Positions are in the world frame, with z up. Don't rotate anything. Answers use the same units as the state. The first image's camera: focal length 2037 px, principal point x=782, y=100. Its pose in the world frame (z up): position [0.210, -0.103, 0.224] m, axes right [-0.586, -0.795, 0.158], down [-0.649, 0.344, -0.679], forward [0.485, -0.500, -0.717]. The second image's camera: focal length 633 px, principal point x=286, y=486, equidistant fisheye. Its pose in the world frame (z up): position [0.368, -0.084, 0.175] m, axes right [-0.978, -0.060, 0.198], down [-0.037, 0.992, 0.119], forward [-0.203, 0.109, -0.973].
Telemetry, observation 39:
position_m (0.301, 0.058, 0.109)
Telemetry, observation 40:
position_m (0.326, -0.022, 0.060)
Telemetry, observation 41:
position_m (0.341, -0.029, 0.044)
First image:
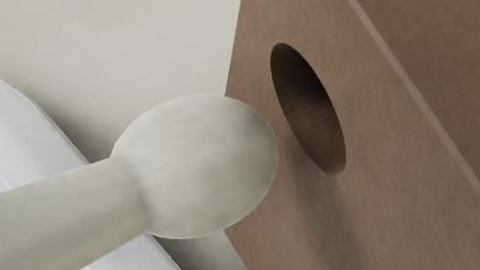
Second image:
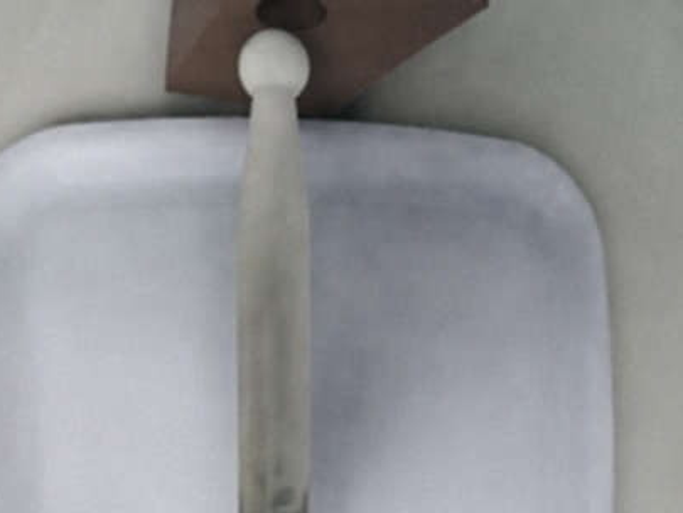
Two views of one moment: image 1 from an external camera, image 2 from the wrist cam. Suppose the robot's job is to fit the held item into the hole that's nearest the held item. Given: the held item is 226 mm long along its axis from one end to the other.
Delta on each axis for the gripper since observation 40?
(0.015, -0.007, -0.016)
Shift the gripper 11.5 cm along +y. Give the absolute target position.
(0.341, 0.086, 0.044)
